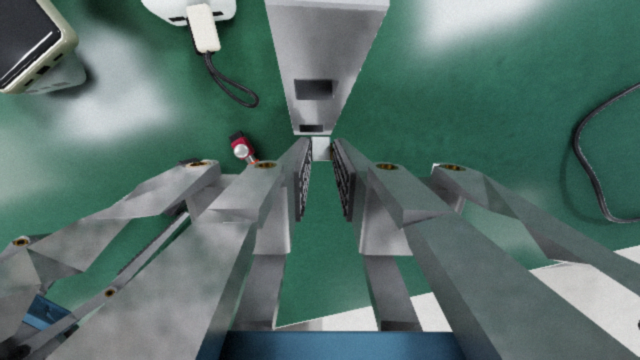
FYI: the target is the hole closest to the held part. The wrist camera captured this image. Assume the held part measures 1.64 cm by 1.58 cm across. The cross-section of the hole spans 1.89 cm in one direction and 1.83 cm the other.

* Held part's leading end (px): (317, 137)
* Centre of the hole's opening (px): (311, 128)
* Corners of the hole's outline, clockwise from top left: (298, 124), (325, 124), (323, 132), (299, 132)
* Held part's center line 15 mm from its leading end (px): (318, 157)
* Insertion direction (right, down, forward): [-0.02, -1.00, 0.05]
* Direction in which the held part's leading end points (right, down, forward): [-0.03, -0.99, -0.13]
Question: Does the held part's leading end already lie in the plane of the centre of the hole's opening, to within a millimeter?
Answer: No
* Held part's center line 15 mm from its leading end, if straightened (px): (318, 157)
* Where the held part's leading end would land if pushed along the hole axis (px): (317, 127)
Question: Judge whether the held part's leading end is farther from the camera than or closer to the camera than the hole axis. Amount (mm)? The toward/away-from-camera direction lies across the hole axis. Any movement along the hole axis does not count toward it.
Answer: Can't tell exactly from this view: probably between 5.0 mm closer and 6.0 mm farther. A closer look or another angle would help.
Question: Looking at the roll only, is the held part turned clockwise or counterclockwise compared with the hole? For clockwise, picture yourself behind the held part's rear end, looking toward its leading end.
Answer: Clockwise
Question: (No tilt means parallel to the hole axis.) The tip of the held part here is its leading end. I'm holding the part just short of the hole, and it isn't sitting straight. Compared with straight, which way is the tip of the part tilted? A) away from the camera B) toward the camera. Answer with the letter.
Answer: B
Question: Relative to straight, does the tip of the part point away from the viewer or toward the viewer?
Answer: toward
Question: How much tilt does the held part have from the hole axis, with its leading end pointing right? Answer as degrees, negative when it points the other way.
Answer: -1
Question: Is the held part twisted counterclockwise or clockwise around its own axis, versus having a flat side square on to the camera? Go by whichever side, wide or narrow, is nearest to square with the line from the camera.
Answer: Clockwise
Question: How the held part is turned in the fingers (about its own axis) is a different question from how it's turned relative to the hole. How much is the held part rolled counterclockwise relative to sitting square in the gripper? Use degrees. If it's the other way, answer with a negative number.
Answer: -25
